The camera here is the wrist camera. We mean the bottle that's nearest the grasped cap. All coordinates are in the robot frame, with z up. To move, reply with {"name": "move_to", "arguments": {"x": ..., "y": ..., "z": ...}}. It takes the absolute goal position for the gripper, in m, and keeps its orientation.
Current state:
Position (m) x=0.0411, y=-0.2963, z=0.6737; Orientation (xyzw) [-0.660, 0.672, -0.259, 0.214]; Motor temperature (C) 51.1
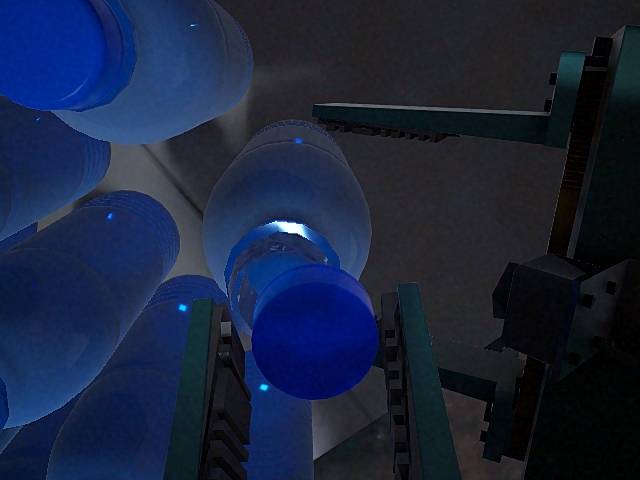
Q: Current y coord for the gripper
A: -0.2963

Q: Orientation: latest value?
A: [-0.660, 0.672, -0.259, 0.214]
